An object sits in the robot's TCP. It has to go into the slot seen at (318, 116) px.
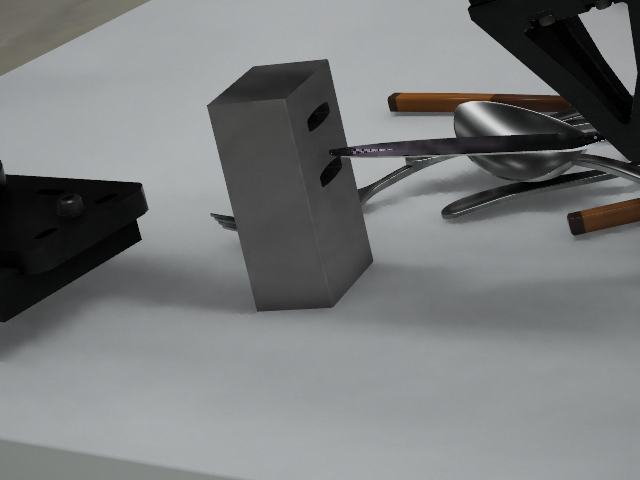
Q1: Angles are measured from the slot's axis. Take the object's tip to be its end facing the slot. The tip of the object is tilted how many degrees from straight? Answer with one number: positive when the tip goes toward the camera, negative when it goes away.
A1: +2°
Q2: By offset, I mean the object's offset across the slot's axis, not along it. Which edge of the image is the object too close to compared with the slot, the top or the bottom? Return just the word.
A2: bottom
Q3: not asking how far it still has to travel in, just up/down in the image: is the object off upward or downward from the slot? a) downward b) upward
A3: a
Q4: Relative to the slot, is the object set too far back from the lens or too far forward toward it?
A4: Too far forward toward the lens, 6.1 mm.
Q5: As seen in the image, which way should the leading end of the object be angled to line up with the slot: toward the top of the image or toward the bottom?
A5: bottom
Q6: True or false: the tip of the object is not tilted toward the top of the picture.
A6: False
